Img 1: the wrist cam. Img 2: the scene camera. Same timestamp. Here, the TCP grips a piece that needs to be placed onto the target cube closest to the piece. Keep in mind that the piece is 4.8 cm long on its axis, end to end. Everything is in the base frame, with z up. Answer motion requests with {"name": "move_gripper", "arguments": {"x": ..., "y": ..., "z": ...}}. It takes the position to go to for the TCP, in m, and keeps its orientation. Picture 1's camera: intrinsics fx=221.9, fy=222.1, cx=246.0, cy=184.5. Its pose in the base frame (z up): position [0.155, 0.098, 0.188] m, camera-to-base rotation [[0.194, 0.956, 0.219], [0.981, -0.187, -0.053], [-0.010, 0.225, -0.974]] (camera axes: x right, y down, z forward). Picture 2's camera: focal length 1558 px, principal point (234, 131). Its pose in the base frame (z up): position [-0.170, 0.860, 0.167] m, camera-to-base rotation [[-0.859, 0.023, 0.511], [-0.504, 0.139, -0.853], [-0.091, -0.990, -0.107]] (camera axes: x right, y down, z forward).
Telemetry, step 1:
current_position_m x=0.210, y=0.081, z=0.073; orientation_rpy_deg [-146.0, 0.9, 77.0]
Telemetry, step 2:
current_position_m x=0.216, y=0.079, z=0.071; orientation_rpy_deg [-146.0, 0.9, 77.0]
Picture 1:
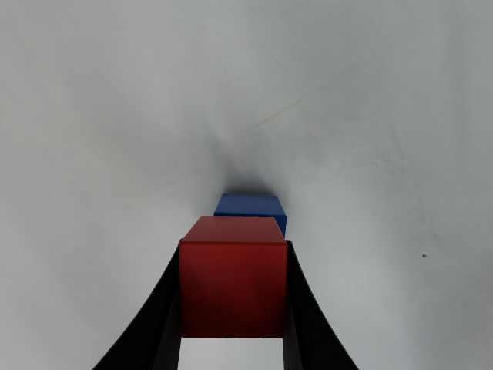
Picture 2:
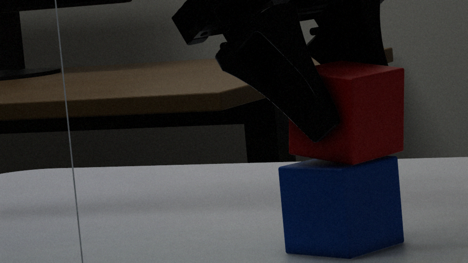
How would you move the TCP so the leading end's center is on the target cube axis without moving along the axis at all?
{"name": "move_gripper", "arguments": {"x": 0.218, "y": 0.086, "z": 0.071}}

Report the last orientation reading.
[-146.0, 0.9, 77.0]

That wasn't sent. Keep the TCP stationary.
{"name": "move_gripper", "arguments": {"x": 0.216, "y": 0.079, "z": 0.071}}

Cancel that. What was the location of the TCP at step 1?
x=0.210, y=0.081, z=0.073
